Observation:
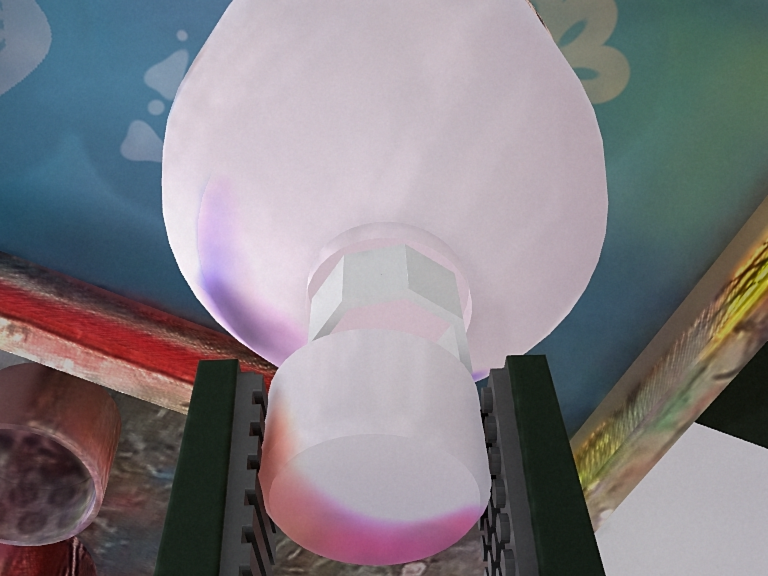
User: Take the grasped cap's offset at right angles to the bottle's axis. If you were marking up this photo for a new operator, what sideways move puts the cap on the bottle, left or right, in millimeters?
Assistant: Right, 2.5 mm
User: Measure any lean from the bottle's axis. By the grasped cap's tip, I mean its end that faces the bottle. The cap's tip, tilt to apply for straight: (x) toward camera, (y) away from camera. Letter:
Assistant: y
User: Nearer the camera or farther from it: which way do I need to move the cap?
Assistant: Nearer the camera.
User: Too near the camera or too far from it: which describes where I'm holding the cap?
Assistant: Too far from it.
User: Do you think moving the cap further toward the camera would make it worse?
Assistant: No
